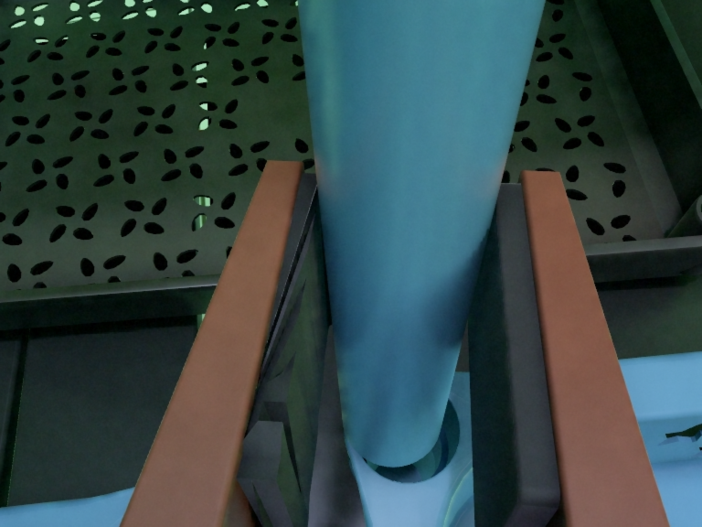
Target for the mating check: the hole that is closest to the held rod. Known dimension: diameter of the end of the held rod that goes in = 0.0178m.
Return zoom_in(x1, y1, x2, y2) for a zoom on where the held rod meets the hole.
zoom_in(240, 157, 610, 527)
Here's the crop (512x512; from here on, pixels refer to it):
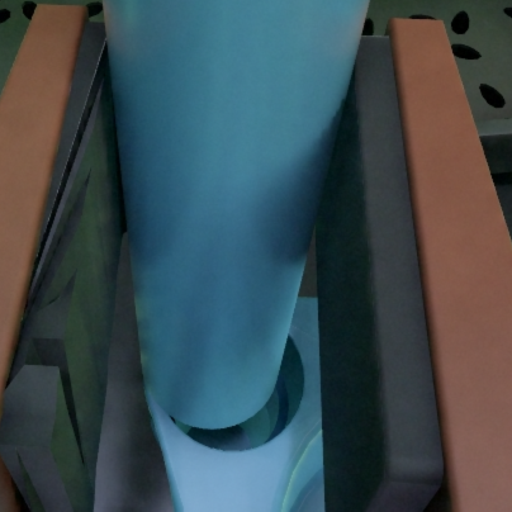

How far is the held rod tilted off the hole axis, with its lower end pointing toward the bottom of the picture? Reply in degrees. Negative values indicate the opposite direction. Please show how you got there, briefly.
Lower end at [209, 367]
50 mm back along its center line: [226, 100]
If it were straight, that would be at [221, 208]
The difference has a component of 113.6 px toward the top of the picture
At about 10.8 px/mm, that's 113.6 / 10.8 = 10.5 mm
Its top leans asin(10.5 / 50) = 12° that way, so its lower end points toward the bottom of the picture
Answer: 12

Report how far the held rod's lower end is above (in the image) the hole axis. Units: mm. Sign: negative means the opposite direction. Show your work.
Lower end at [209, 367], hole at [230, 373]
Gap along the axis ≈ 2.7 mm
Pushed straight in, it lands at [208, 372]
Its miss has a component of 1.7 px toward the top of the picture
Scale that way ≈ 7.55 px/mm
Offset = 1.7 / 7.55 = 0.2 mm
Answer: 0.2

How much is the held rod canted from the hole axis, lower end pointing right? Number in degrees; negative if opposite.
-1

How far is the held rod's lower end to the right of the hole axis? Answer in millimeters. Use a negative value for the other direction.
-2.8

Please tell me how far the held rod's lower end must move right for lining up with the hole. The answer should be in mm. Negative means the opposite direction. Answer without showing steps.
2.8
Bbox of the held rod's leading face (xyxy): [142, 308, 277, 432]
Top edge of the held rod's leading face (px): [206, 307]
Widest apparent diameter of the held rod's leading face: 135 px
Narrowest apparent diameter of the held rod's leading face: 124 px
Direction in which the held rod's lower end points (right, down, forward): [0.02, 0.65, 0.76]
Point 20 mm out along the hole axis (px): [237, 330]
